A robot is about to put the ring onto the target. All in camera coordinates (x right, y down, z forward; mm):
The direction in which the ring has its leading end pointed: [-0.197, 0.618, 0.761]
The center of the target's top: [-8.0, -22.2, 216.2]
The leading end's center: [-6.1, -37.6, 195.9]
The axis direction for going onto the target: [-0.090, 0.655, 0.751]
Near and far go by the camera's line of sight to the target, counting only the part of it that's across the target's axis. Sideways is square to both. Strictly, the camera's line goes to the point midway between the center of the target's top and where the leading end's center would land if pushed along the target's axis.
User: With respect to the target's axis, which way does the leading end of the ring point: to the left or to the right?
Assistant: Left

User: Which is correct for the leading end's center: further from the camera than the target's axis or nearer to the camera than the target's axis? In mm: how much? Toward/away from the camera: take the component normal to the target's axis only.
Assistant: 2 mm nearer

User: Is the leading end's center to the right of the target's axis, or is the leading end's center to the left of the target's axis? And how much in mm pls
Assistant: 0 mm

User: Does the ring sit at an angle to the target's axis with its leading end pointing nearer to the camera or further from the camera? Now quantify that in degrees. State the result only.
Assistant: 2 deg further
